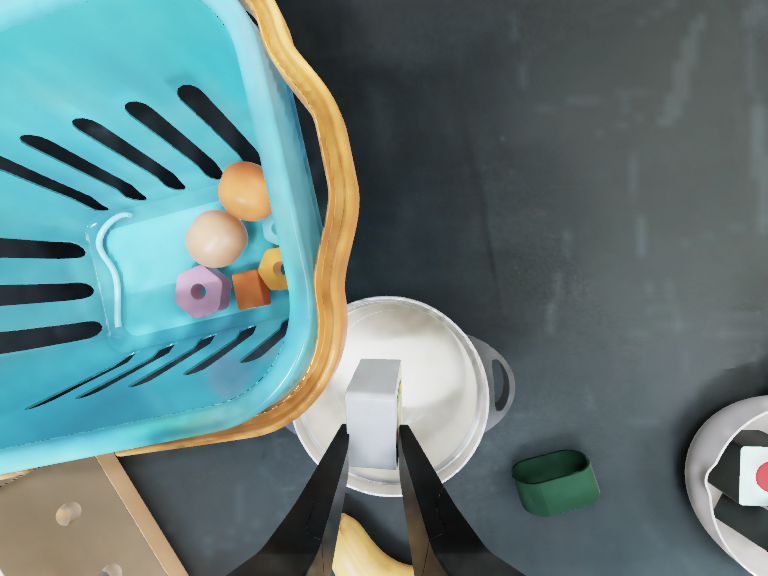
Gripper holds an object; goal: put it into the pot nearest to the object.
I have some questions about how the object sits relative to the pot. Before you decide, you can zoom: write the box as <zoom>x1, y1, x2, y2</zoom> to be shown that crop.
<zoom>220, 190, 600, 570</zoom>
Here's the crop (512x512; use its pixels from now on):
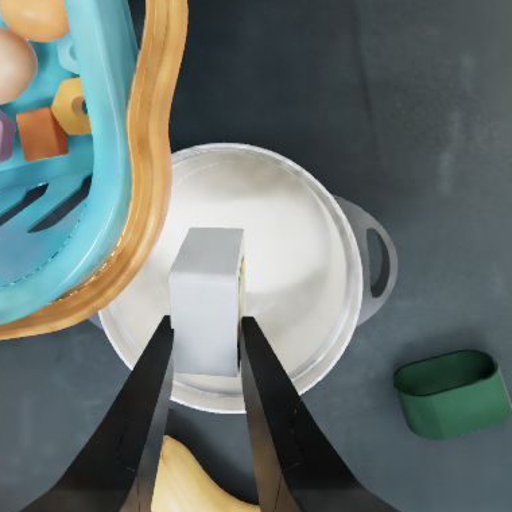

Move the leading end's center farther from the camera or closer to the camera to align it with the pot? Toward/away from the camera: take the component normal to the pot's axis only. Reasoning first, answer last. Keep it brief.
Leading end at (218,268), pot at (223,279)
Gap along the axis ≈ 9.8 mm
Pushed straight in, it lands at (221,260)
Its miss has a component of 17.3 px closer to the camera
Scale that way ≈ 2.34 px/mm
Offset = 17.3 / 2.34 = 7.4 mm
=> Farther

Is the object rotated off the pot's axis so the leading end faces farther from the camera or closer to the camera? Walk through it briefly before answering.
If it were straight, the object would be seen about 20° from end-on
It's seen about 31° from end-on
Its rear end leans 31 - 20 = 11° farther from the camera, so its leading end points closer to the camera
=> Closer

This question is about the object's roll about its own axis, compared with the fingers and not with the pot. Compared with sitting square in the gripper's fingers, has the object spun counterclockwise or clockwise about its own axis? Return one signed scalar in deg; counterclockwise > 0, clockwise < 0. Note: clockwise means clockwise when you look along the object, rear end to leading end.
+4

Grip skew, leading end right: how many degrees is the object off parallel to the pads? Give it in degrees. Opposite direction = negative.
+9

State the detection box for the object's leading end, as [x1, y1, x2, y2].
[190, 225, 246, 310]

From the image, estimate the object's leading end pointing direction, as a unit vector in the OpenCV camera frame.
[0.13, -0.21, 0.97]
